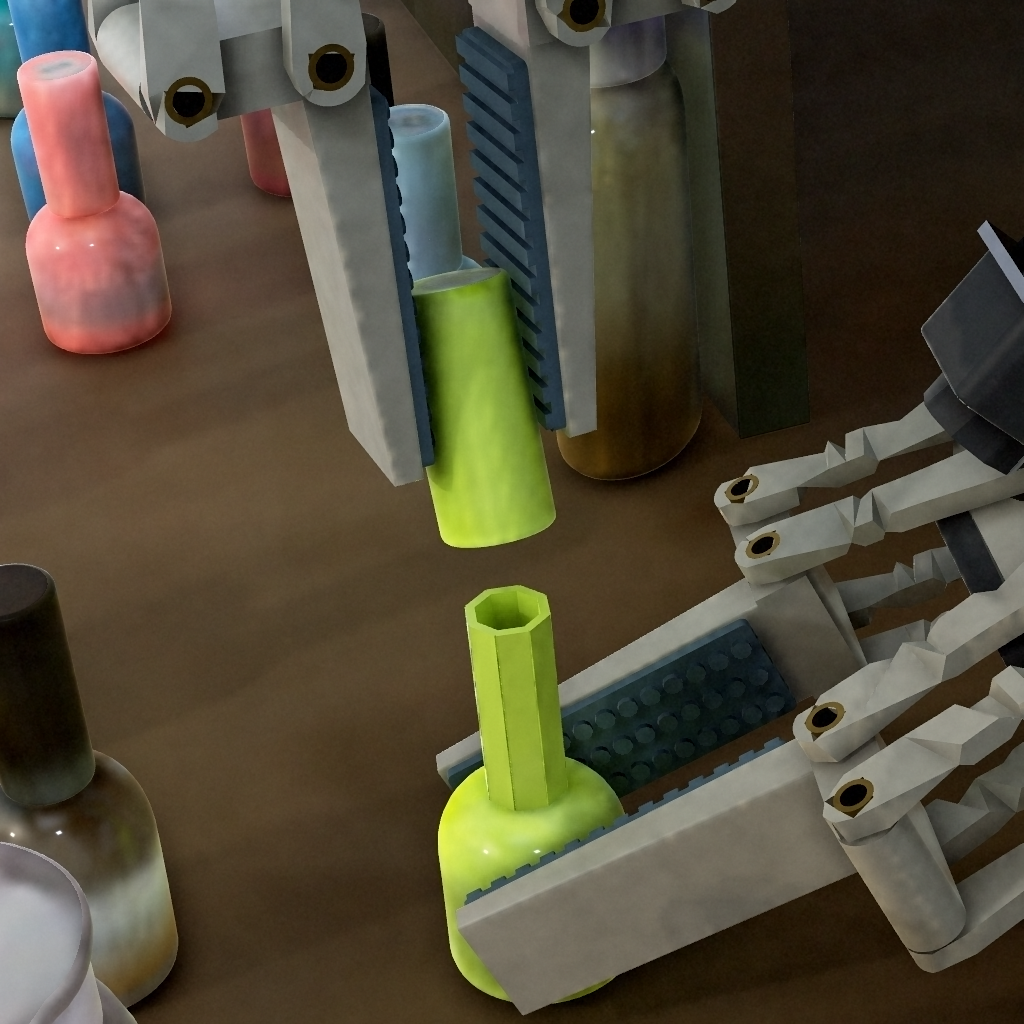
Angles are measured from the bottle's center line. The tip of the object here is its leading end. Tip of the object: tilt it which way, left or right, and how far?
5° to the left

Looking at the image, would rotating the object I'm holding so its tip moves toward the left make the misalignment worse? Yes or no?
No

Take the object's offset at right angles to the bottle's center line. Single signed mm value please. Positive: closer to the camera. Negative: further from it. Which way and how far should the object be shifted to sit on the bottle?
0.6

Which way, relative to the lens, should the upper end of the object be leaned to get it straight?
Toward the lens

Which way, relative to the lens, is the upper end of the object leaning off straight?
Away from the lens

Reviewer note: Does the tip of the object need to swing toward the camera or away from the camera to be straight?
The tip needs to swing 19° away from the camera.
